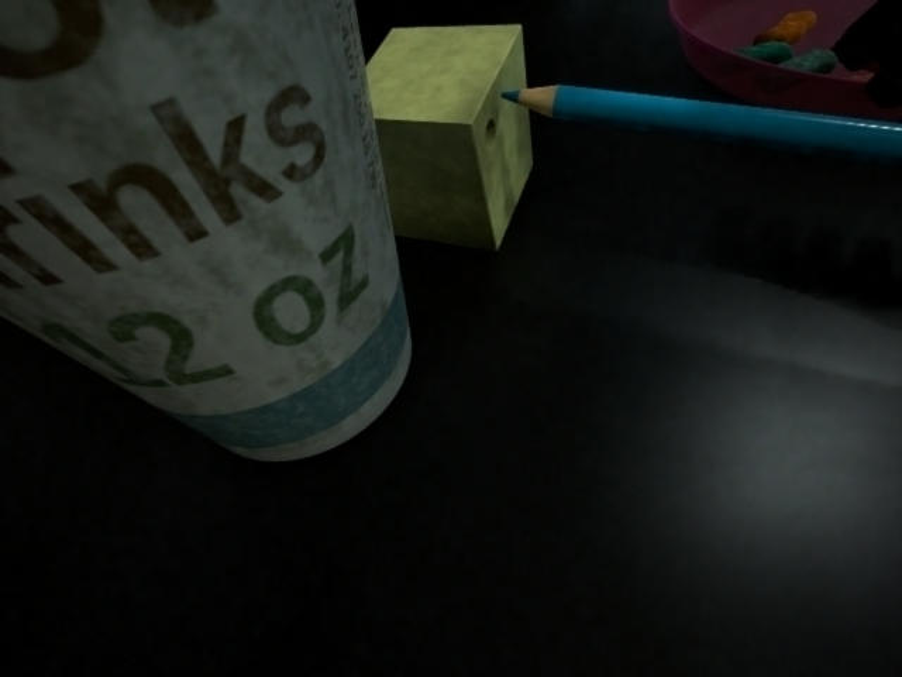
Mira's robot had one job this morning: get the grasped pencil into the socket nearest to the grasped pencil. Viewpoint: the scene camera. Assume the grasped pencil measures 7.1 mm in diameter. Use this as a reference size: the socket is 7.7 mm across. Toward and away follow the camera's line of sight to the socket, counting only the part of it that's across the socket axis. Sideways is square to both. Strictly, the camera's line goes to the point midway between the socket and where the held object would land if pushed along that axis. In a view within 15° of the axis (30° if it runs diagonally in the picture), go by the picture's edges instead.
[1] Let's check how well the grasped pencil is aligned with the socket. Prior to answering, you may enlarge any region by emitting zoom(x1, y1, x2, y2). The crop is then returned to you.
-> zoom(460, 0, 640, 180)
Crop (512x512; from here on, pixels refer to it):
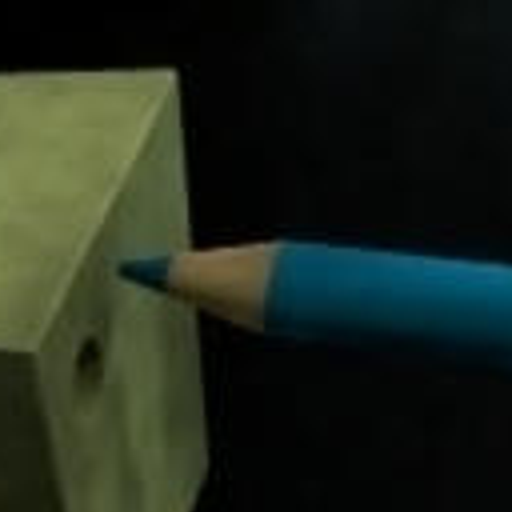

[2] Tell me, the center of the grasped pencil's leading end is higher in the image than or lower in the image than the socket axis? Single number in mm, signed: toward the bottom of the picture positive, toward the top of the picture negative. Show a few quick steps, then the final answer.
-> Leading end at (117, 269), socket at (88, 381)
Gap along the axis ≈ 2.5 mm
Pushed straight in, it lands at (90, 268)
Its miss has a component of 112.8 px toward the top of the picture
Scale that way ≈ 12.26 px/mm
Offset = 112.8 / 12.26 = 9.2 mm
Final answer: -9.2

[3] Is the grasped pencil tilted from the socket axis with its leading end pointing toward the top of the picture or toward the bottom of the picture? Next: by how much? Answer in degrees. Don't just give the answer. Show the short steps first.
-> Leading end at (117, 269)
20 mm back along its center line: (340, 297)
If it were straight, that would be at (346, 275)
The difference has a component of 22.2 px toward the bottom of the picture
At about 13.76 px/mm, that's 22.2 / 13.76 = 1.6 mm
Its rear end leans asin(1.6 / 20) = 5° that way, so its leading end points toward the top of the picture
Final answer: Up, 5°

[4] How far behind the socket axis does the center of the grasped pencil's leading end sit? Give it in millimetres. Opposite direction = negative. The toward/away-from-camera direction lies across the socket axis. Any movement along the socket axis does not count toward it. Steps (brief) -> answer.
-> Leading end at (117, 269), socket at (88, 381)
Gap along the axis ≈ 2.5 mm
Pushed straight in, it lands at (90, 268)
Its miss has a component of 5.4 px toward the viewer
Scale that way ≈ 3.8 px/mm
Offset = 5.4 / 3.8 = 1.4 mm
Final answer: -1.4
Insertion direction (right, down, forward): [-0.91, -0.22, 0.36]
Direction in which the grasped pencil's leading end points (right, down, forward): [-0.89, -0.31, 0.35]
